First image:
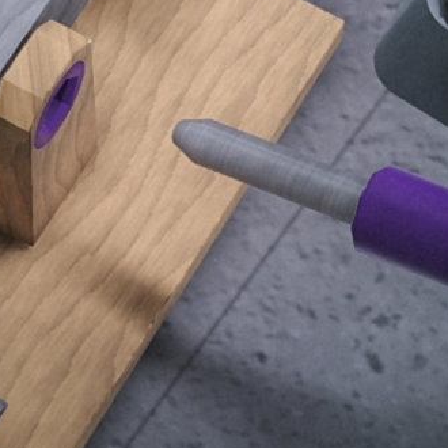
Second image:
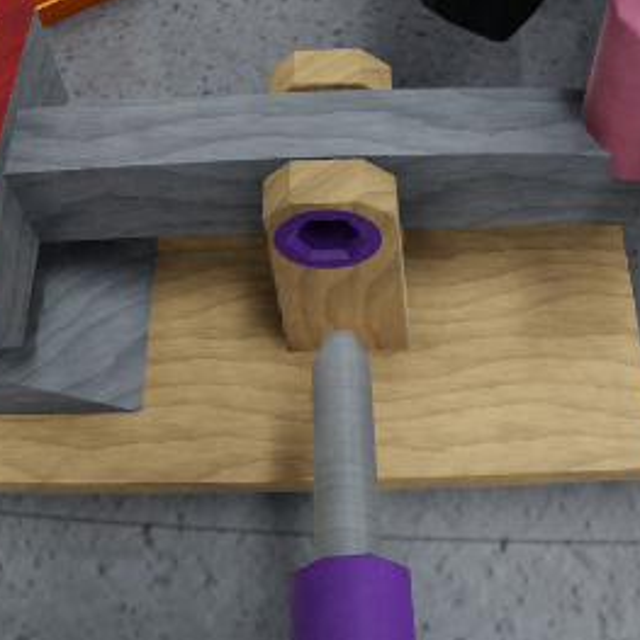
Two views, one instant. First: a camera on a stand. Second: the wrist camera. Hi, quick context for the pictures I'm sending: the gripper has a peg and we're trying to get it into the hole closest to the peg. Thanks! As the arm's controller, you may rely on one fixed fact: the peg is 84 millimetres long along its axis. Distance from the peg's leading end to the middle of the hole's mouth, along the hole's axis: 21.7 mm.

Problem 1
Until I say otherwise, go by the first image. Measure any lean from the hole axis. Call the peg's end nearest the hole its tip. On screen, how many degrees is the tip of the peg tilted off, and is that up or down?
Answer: 6°, down
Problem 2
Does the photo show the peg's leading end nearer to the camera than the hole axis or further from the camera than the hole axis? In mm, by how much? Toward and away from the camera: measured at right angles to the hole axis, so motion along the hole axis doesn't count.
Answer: 6 mm nearer
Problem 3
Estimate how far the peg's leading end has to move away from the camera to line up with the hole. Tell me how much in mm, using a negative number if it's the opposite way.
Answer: 6
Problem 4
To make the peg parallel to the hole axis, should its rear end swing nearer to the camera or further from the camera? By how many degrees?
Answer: 9 deg further
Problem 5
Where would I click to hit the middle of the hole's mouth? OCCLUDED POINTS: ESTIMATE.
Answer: [58, 104]
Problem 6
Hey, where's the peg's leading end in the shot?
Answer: [176, 131]
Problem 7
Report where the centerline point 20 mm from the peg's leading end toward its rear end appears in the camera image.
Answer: [282, 172]
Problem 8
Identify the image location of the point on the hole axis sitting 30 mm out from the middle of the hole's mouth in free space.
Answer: [211, 185]
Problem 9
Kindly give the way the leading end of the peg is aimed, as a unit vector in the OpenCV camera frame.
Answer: [-0.86, -0.33, 0.39]
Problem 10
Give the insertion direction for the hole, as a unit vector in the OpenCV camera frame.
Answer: [-0.86, -0.45, 0.24]
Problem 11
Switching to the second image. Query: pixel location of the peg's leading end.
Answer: [340, 338]
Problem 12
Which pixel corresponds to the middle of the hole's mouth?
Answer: [327, 239]
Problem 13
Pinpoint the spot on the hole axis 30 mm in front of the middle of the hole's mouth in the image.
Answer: [328, 415]
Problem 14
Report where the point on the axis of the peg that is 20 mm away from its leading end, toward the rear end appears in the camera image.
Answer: [345, 461]
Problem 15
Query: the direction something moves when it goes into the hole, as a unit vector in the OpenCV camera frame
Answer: [-0.03, -0.89, 0.45]
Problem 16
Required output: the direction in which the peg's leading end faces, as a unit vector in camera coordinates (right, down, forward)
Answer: [-0.06, -0.79, 0.61]
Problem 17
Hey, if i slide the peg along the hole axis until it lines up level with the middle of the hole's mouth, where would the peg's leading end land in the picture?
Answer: [339, 209]
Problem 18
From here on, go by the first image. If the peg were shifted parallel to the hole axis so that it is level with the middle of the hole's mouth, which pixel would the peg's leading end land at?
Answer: [64, 72]
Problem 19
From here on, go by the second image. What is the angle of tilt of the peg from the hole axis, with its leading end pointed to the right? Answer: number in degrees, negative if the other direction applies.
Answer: -1
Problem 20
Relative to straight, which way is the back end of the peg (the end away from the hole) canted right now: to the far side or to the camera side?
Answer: Camera side
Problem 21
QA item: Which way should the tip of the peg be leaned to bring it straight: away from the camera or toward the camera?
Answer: The tip should be leaned 11° toward the camera.
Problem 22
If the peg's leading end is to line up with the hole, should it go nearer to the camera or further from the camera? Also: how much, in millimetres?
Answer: 8 mm further
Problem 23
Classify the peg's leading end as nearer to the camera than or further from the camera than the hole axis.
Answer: nearer
